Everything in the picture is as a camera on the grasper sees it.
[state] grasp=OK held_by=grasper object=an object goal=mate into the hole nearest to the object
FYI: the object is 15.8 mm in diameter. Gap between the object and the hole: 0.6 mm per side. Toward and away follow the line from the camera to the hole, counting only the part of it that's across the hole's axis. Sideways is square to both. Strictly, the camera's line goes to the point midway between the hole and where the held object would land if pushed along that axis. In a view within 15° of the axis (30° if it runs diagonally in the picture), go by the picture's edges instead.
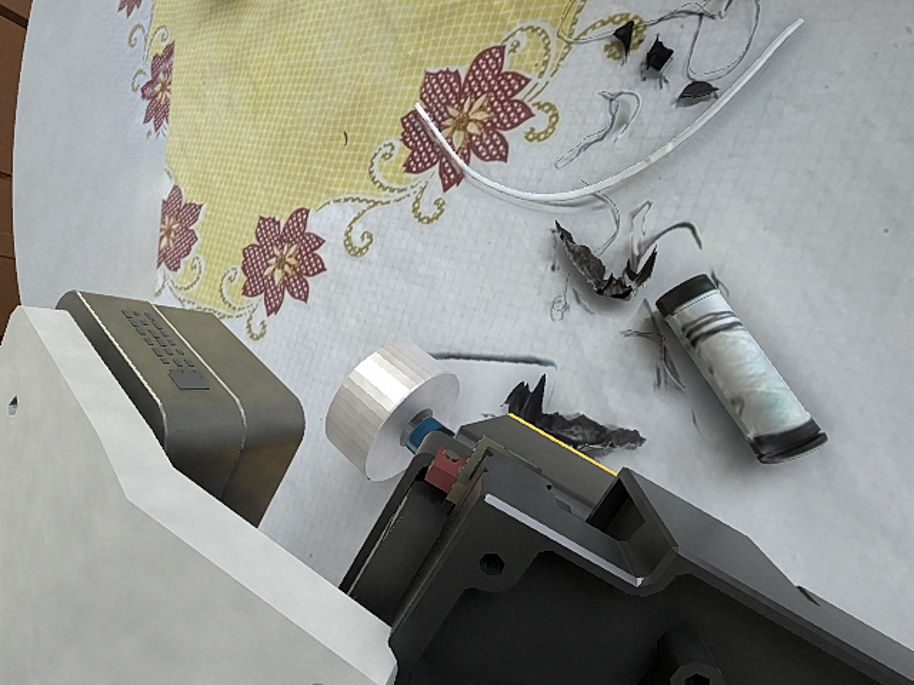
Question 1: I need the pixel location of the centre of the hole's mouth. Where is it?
(416,427)
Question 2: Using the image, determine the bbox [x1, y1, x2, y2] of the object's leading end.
[405, 416, 433, 448]
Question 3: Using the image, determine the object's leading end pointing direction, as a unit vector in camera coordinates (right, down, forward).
[-0.74, -0.52, 0.43]
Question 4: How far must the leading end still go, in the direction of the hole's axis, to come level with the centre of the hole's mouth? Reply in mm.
0.9 mm
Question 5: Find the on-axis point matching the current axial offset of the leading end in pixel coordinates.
(418,429)
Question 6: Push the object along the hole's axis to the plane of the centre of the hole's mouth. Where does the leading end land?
(418,430)
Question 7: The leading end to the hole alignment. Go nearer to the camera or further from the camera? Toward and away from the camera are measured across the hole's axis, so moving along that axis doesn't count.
nearer
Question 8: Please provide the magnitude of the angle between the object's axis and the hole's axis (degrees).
0.3°
